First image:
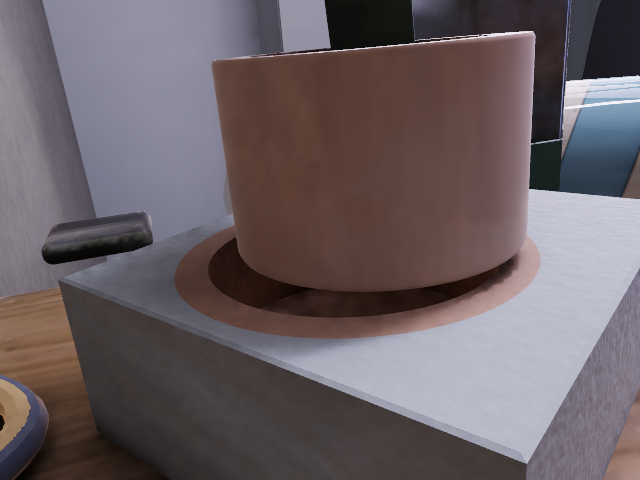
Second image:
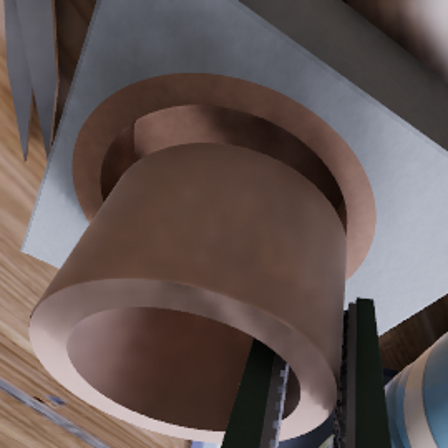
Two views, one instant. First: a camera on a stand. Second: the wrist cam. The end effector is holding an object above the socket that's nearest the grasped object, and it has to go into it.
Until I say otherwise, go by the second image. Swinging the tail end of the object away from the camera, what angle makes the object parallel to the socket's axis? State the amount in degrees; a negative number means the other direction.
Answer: 0

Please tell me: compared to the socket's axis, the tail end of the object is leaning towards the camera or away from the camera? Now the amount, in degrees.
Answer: 0°

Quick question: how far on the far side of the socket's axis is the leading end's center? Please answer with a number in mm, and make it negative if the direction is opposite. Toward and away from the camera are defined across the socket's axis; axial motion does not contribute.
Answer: +6.4
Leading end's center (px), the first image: (378, 232)
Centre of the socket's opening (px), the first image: (352, 249)
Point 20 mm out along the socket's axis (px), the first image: (348, 180)
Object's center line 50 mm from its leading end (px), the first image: (368, 45)
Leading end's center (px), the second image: (228, 243)
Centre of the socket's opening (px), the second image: (223, 218)
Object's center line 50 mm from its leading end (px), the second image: (184, 379)
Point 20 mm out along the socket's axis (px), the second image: (207, 263)
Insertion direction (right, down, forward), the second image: [0.13, -0.70, 0.71]
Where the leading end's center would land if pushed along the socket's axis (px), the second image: (231, 235)
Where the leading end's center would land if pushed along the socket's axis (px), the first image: (378, 246)
